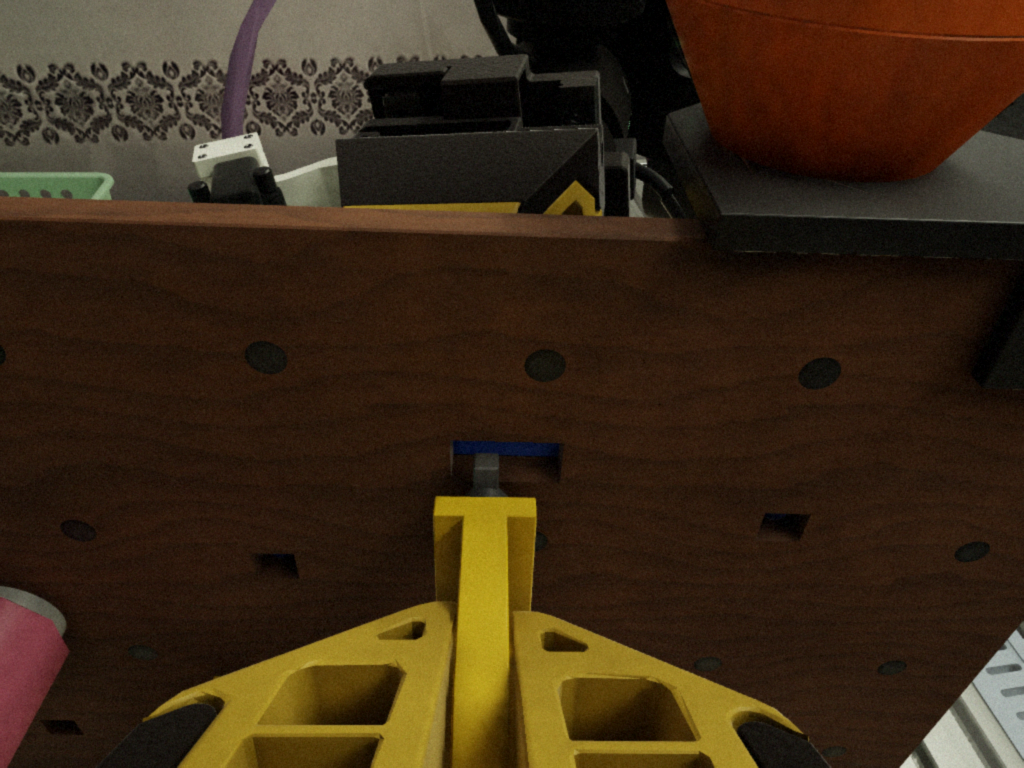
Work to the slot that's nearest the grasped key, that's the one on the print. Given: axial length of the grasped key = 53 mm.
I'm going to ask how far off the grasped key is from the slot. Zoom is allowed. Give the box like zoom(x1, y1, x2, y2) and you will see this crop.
zoom(180, 218, 730, 768)
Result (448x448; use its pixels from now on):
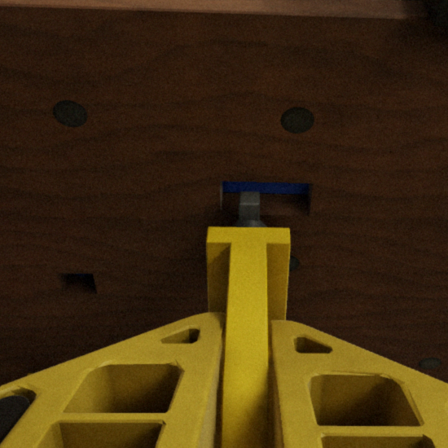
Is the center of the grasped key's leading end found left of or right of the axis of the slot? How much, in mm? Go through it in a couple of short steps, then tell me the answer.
Leading end at [249, 221], slot at [265, 198]
Gap along the axis ≈ 1.5 mm
Pushed straight in, it lands at [249, 216]
Its miss has a component of 16.0 px left
Scale that way ≈ 4.97 px/mm
Offset = 16.0 / 4.97 = 3.2 mm
=> 3.2 mm left
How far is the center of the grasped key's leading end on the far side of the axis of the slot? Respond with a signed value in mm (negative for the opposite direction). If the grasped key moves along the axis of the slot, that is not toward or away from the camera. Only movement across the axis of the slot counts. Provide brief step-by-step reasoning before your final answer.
Leading end at [249, 221], slot at [265, 198]
Gap along the axis ≈ 1.5 mm
Pushed straight in, it lands at [249, 216]
Its miss has a component of 18.1 px away from the camera
Scale that way ≈ 3.45 px/mm
Offset = 18.1 / 3.45 = 5.2 mm
=> 5.2
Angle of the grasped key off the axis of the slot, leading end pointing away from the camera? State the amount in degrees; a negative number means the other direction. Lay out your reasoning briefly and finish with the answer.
Leading end at [249, 221]
30 mm back along its center line: [246, 346]
If it were straight, that would be at [243, 359]
The difference has a component of 11.7 px towards the camera
At about 3.33 px/mm, that's 11.7 / 3.33 = 3.5 mm
Its rear end leans asin(3.5 / 30) = 7° that way, so its leading end points away from the camera
=> 7
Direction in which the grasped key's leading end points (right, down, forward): [-0.02, -0.54, 0.84]
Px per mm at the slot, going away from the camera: 3.5
